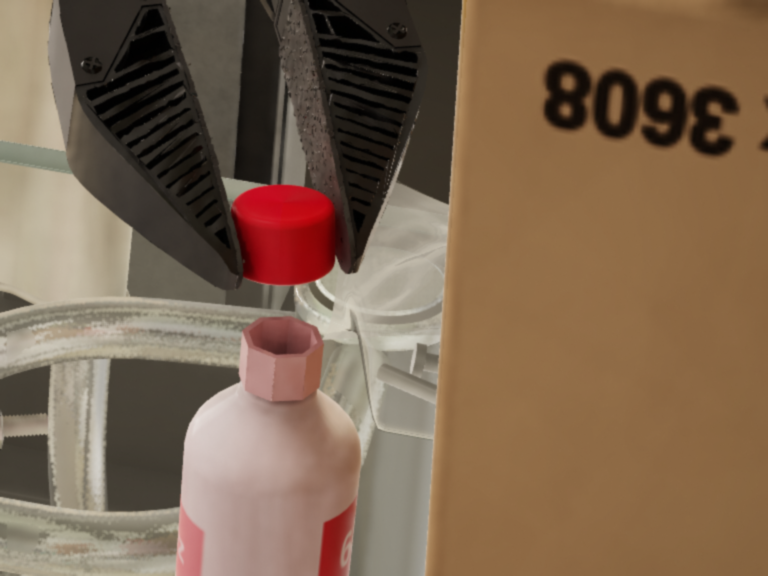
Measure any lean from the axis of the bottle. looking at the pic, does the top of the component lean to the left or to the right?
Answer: left
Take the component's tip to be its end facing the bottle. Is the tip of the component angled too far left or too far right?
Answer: Too far right
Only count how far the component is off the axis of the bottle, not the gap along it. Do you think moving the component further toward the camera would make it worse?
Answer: No
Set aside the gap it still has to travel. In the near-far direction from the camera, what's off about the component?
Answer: It's too far from the camera.
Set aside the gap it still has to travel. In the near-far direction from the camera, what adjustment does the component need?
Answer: Move it nearer the camera.
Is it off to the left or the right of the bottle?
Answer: left
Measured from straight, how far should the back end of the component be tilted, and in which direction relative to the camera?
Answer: 5°, toward the camera
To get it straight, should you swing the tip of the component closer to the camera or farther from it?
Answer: farther
